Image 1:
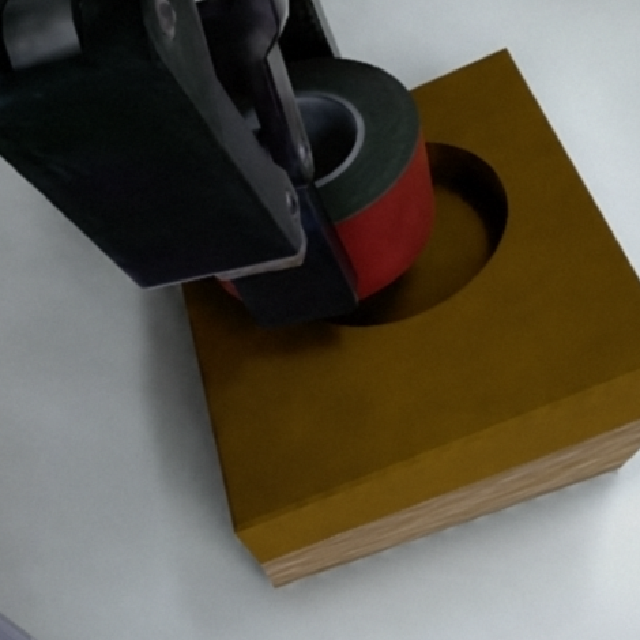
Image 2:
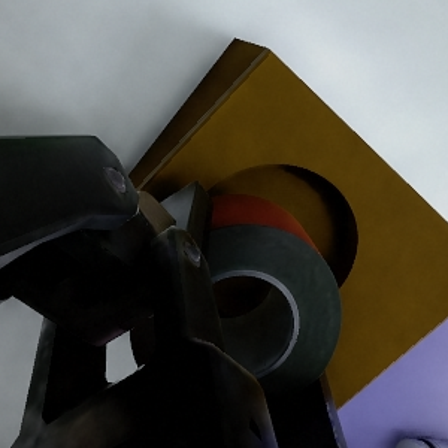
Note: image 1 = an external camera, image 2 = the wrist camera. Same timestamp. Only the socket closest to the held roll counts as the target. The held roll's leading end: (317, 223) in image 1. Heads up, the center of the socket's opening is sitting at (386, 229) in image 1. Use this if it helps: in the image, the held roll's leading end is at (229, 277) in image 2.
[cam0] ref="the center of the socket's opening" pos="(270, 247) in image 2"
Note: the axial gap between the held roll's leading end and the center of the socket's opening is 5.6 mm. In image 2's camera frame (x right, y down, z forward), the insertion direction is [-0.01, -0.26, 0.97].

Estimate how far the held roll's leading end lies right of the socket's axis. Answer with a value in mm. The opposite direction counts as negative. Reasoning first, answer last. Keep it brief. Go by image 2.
Leading end at (229, 277), socket at (270, 247)
Gap along the axis ≈ 5.6 mm
Pushed straight in, it lands at (229, 267)
Its miss has a component of 42.6 px left
Scale that way ≈ 3.27 px/mm
Offset = 42.6 / 3.27 = 13.0 mm
Answer: -13.0
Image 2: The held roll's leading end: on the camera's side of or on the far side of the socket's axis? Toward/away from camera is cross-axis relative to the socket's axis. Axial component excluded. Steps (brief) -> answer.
Image 2: leading end at (229, 277), socket at (270, 247)
Image 1: leading end at (317, 223), socket at (386, 229)
Let g be the gap along the axis, d the offset away from image 2's camera, and s the offset to the right in image 2
s ≈ -13.0 mm
In image 2 it looks 6.6 mm out along the axis: 0.47 g + 0.88 d + 0.09 s = 6.6
In image 1 it looks 7.4 mm out along the axis: 0.7 g - 0.51 d - 0.5 s = 7.4
Solving: g = 5.6 mm, d = 5.9 mm
Answer: Far side
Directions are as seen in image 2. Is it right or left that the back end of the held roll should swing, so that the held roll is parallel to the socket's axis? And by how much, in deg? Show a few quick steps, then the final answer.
Leading end at (229, 277)
20 mm back along its center line: (237, 314)
If it were straight, that would be at (228, 319)
The difference has a component of 9.3 px right
At about 3.98 px/mm, that's 9.3 / 3.98 = 2.3 mm
Its back end leans asin(2.3 / 20) = 7° that way, so its leading end points left
Answer: Left, 7°
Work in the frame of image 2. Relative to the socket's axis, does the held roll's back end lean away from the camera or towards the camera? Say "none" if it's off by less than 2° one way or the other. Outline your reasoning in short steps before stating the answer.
If it were straight, the held roll would be seen about 31° from end-on
It's seen about 27° from end-on
Its back end leans 31 - 27 = 4° towards the camera, so its leading end points away from the camera
Answer: Towards
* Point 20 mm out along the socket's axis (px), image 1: (360, 167)
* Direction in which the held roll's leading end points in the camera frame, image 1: [0.21, 0.56, 0.80]
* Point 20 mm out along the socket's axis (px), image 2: (277, 283)
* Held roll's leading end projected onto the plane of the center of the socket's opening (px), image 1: (325, 239)
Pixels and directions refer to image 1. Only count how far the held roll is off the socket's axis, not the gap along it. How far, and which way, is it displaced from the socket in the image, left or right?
13.3 mm left
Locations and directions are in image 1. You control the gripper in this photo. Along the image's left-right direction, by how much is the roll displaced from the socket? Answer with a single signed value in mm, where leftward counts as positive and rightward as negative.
+13.3 mm
